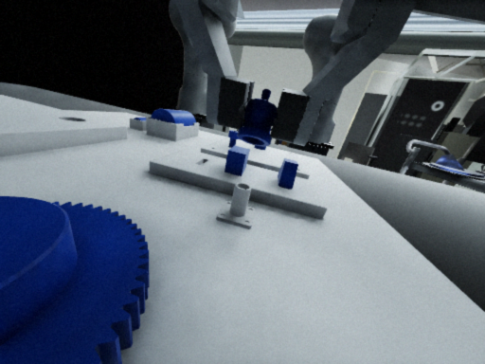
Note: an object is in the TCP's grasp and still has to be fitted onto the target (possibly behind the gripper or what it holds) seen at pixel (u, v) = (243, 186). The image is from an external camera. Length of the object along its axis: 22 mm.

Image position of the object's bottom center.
[253, 140]
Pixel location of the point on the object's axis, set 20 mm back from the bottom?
[265, 95]
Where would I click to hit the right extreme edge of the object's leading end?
[269, 145]
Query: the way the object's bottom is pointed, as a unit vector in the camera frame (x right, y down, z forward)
[-0.26, 0.96, -0.01]
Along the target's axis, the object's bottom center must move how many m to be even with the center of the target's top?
0.022 m
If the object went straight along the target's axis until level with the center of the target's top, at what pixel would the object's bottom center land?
[242, 187]
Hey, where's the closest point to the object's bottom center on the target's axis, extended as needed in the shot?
[253, 140]
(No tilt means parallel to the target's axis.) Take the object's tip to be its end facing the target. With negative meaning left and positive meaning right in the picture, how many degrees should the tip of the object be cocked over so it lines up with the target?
2°
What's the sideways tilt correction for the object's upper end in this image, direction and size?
Left, 2°
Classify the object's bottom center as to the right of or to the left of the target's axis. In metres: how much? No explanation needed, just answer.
0.000 m
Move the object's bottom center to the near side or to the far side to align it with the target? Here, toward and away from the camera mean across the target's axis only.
Far side
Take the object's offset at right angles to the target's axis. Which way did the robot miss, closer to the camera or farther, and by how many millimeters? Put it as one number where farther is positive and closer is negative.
-2 mm
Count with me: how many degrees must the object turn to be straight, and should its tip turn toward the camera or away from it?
23 degrees, away from the camera.
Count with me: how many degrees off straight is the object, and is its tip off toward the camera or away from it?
23 degrees, toward the camera.
